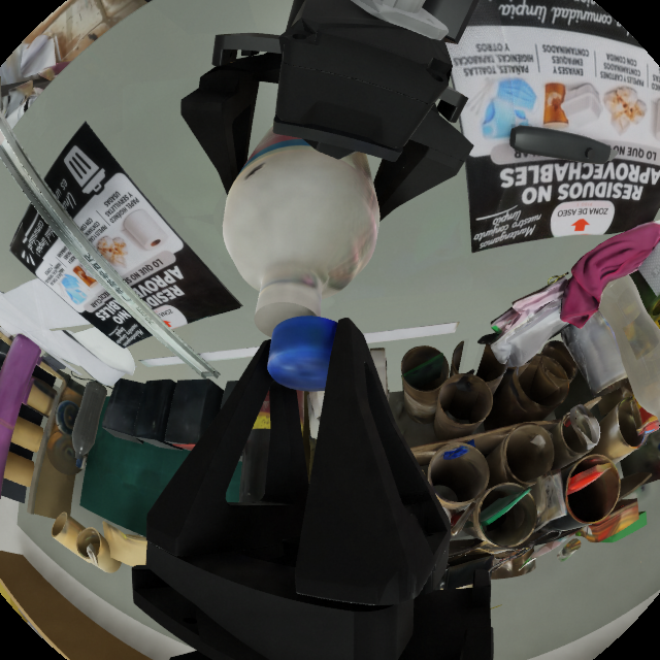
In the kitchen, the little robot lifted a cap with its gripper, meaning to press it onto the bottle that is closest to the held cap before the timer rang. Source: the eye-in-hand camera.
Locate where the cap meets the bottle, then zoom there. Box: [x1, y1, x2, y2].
[210, 240, 390, 420]
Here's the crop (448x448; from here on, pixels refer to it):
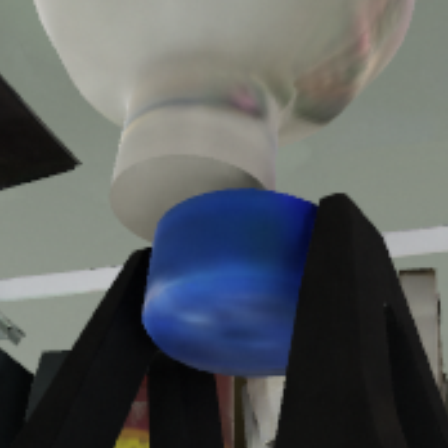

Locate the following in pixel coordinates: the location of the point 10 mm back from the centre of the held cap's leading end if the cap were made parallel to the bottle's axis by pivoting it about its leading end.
[248, 308]

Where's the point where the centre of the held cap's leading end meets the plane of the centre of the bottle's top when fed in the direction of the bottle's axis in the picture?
[253, 221]

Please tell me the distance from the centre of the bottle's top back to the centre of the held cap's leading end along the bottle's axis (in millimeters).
4

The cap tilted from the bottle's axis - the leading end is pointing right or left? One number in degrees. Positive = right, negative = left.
0

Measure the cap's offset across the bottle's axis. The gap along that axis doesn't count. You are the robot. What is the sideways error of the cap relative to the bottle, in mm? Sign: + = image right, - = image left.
+9 mm

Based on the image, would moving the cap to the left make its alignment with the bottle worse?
No

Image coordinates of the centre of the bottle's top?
[191, 208]

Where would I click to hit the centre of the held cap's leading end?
[251, 246]

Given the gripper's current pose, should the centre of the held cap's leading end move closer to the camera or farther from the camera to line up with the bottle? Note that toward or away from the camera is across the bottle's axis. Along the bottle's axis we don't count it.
Closer

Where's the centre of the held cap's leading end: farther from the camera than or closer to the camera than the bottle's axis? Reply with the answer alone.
Farther

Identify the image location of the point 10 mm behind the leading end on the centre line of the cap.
[247, 308]
